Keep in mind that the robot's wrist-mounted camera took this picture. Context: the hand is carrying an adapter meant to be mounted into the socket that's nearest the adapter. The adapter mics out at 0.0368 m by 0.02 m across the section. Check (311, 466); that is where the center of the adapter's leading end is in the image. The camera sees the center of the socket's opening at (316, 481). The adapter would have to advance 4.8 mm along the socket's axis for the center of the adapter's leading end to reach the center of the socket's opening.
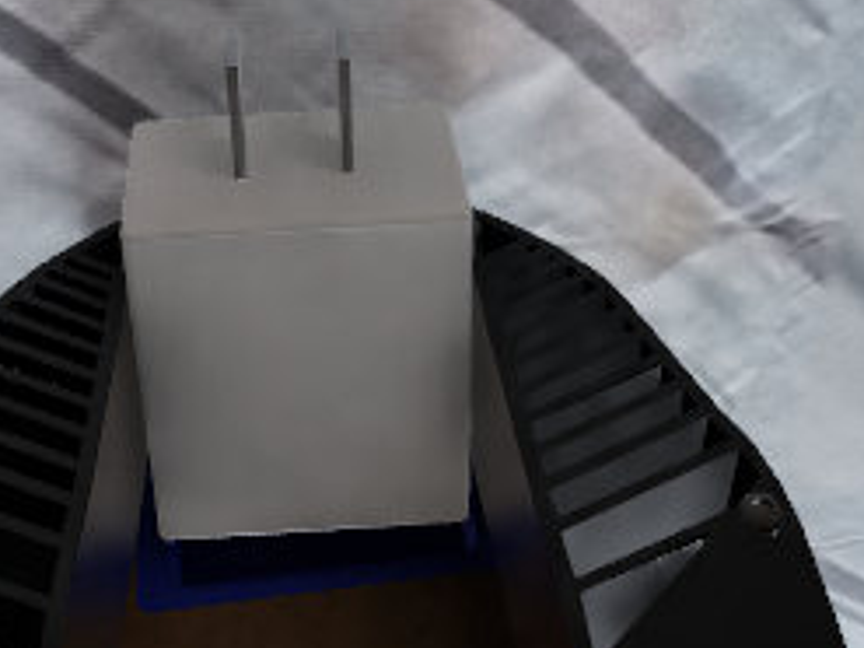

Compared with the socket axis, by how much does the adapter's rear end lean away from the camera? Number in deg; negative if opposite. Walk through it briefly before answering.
If it were straight, the adapter would be seen about 20° from end-on
It's seen about 41° from end-on
Its rear end leans 41 - 20 = 21° farther from the camera, so its leading end points closer to the camera
Final answer: 21
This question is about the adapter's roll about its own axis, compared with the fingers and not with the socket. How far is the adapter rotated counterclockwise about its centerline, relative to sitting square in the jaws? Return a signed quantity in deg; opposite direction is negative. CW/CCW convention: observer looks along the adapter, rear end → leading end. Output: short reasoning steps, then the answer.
Across its leading end, its midline runs from (164, 475) to (458, 456)
Square in the fingers, that would run from (164, 473) to (458, 458)
So it's rolled about 1° counterclockwise
Final answer: 1
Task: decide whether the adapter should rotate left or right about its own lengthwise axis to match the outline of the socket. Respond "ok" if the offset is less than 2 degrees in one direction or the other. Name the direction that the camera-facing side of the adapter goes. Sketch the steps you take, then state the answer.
Across its leading end, its midline runs from (164, 475) to (458, 456)
Matched to the socket, that would run from (163, 482) to (456, 450)
So it's rolled about 3° left
Final answer: right
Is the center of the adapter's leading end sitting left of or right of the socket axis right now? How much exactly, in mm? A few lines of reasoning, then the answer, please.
Leading end at (311, 466), socket at (316, 481)
Gap along the axis ≈ 4.8 mm
Pushed straight in, it lands at (312, 480)
Its miss has a component of 3.9 px left
Scale that way ≈ 7.84 px/mm
Offset = 3.9 / 7.84 = 0.5 mm
Final answer: 0.5 mm left
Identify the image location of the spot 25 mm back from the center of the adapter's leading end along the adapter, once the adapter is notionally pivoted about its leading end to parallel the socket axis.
(304, 381)
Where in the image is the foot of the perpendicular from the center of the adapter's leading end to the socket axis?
(315, 467)
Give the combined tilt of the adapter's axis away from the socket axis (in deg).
20
